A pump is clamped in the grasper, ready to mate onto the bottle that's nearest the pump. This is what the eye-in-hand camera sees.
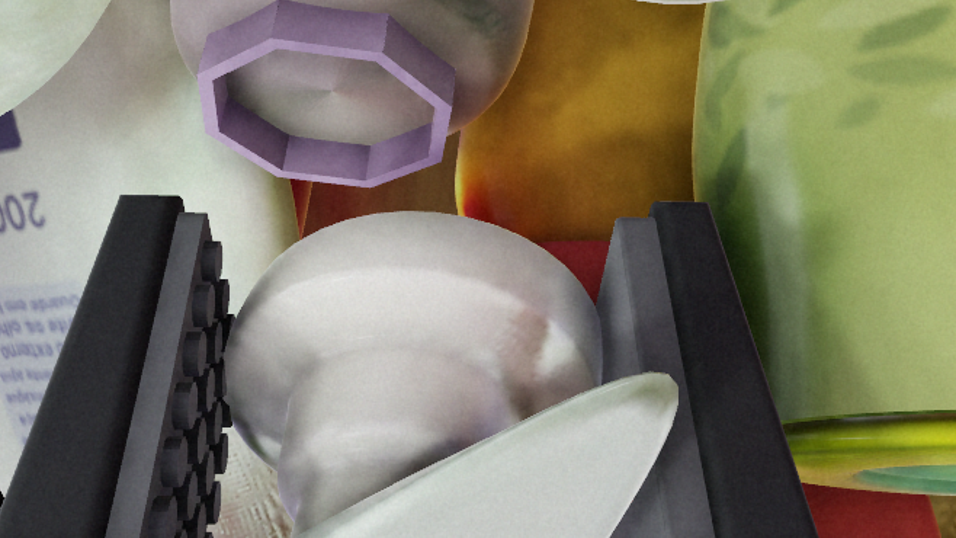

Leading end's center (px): [425, 339]
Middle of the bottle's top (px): [324, 119]
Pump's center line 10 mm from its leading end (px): [415, 433]
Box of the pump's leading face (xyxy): [246, 202, 602, 452]
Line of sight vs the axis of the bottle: 56°
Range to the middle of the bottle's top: 10.8 cm
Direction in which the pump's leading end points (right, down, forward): [0.01, -0.58, 0.82]
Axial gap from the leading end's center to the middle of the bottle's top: 2.33 cm
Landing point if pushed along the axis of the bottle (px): [446, 120]
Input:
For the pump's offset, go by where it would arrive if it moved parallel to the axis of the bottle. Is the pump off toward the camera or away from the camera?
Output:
toward the camera
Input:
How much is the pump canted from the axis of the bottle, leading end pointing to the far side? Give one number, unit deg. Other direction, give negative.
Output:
20
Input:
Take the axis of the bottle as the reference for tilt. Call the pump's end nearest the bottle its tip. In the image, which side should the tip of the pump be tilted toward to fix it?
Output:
Left
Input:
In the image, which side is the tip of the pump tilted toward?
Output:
Right
